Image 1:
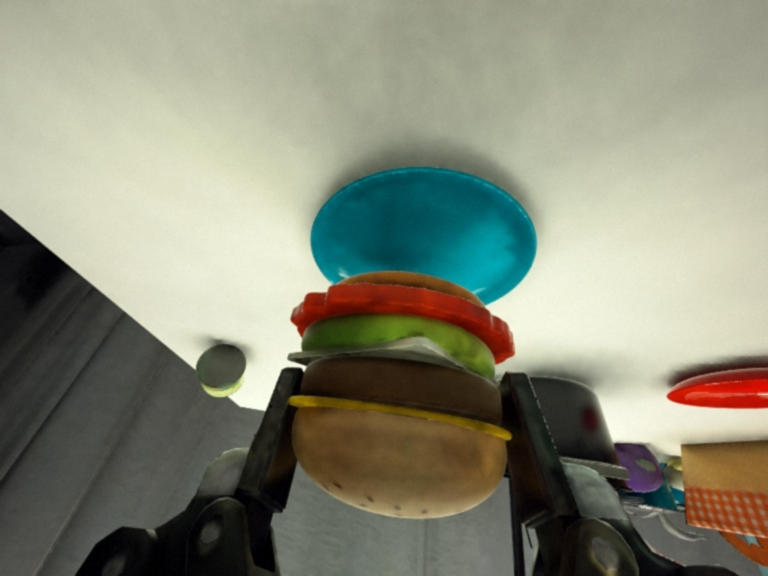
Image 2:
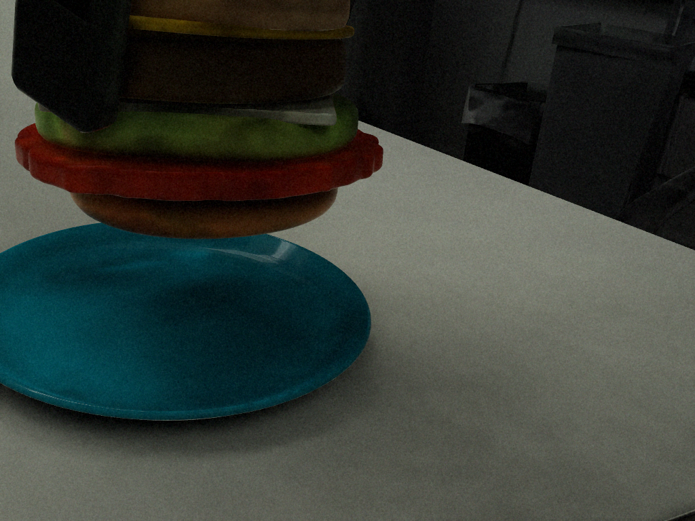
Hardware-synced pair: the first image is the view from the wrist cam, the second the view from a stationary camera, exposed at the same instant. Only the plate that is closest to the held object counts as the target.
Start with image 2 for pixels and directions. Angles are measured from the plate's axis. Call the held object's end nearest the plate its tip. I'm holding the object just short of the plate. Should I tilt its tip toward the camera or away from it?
Away from the camera.

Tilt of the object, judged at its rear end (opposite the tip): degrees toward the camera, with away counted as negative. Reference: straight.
-3.9°

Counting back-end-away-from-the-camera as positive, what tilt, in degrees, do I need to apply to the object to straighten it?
-3.9 degrees

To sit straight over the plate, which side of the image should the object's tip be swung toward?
Left

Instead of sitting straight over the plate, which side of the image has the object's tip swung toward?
Right

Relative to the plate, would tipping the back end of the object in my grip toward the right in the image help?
Yes

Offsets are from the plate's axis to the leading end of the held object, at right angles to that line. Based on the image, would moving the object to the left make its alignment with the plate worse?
No

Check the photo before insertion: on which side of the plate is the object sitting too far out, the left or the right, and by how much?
The right, 6.5 mm
